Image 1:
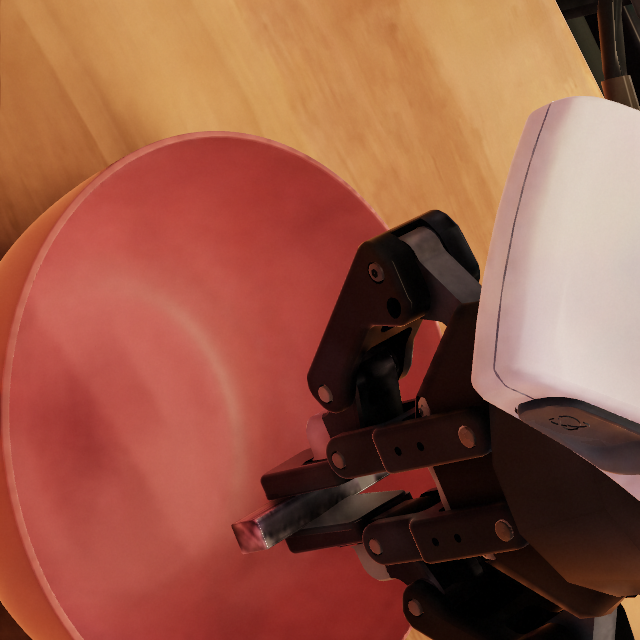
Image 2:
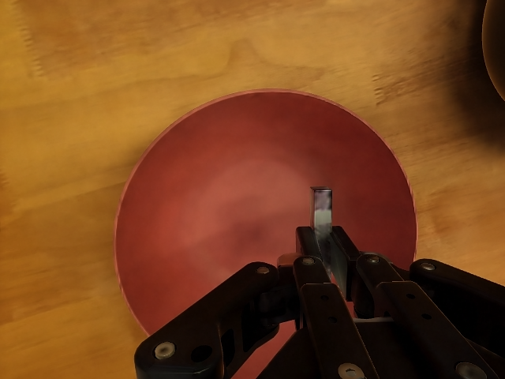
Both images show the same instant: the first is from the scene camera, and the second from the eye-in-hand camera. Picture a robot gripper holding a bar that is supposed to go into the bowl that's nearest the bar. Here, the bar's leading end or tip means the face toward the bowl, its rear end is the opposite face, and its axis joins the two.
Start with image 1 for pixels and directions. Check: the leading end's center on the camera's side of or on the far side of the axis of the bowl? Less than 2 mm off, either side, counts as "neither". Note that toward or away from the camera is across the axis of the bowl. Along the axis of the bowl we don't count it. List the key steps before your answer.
Image 1: leading end at (302, 499), bowl at (252, 428)
Image 2: leading end at (318, 237), bowl at (272, 249)
Let g be the gap along the axis, d the offset away from image 1's camera, and s the offset downward in image 1
s ≈ 21.4 mm
In image 1 it looks 11.9 mm out along the axis: 0.66 g + 0.75 d - 0.02 s = 11.9
In image 2 it looks 4.4 mm out along the axis: 0.38 g - 0.71 d + 0.6 s = 4.4
Solving: g = 3.2 mm, d = 13.6 mm
Answer: Far side
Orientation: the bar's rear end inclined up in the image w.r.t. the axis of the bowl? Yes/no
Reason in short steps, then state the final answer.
Leading end at (302, 499)
10 mm back along its center line: (326, 495)
If it were straight, that would be at (326, 497)
The difference has a component of 2.5 px up in the image
At about 3.56 px/mm, that's 2.5 / 3.56 = 0.7 mm
Its rear end leans asin(0.7 / 10) = 4° that way, so its leading end points down in the image
Answer: Yes
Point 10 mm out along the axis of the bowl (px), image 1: (276, 425)
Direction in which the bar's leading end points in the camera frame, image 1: [-0.67, 0.18, 0.72]
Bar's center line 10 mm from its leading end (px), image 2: (322, 243)
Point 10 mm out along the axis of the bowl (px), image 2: (275, 256)
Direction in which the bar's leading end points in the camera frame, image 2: [-0.02, -0.15, 0.99]
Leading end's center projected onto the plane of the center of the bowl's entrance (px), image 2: (316, 236)
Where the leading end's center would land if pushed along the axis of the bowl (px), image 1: (295, 499)
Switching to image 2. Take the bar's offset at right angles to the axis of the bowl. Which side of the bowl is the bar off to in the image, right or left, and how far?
Right, 24.4 mm
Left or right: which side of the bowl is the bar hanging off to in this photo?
right
